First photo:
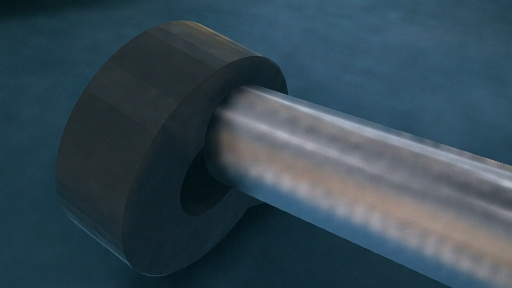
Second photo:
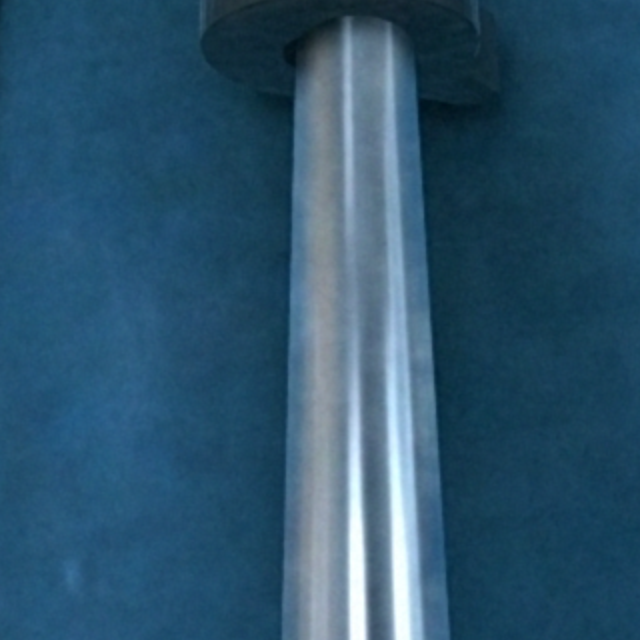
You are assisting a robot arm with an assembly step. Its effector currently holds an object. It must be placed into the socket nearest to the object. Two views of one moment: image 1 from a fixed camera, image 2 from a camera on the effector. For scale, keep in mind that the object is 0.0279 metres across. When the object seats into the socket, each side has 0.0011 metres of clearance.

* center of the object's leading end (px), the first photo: (239, 133)
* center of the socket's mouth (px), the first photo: (216, 171)
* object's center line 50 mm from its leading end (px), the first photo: (404, 197)
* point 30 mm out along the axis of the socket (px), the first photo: (299, 223)
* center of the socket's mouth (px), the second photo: (340, 53)
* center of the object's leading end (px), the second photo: (354, 50)
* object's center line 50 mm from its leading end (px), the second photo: (358, 246)
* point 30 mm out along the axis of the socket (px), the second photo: (343, 166)
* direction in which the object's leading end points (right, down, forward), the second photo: [-0.02, -0.84, 0.54]
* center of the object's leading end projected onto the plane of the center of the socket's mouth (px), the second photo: (354, 28)
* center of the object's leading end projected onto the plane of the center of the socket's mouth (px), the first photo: (223, 124)
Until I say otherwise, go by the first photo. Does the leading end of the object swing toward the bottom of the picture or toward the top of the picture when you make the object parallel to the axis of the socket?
up
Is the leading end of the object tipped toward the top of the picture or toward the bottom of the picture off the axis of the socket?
down
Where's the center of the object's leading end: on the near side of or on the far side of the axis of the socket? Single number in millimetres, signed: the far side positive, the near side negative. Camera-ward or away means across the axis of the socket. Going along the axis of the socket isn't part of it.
-10.9
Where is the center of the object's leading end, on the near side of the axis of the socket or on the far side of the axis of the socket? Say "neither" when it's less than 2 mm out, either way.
near side
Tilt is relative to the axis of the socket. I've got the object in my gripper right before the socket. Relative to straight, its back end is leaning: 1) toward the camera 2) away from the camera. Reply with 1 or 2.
1
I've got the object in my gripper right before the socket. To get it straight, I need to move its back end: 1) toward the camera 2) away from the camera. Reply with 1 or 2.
2
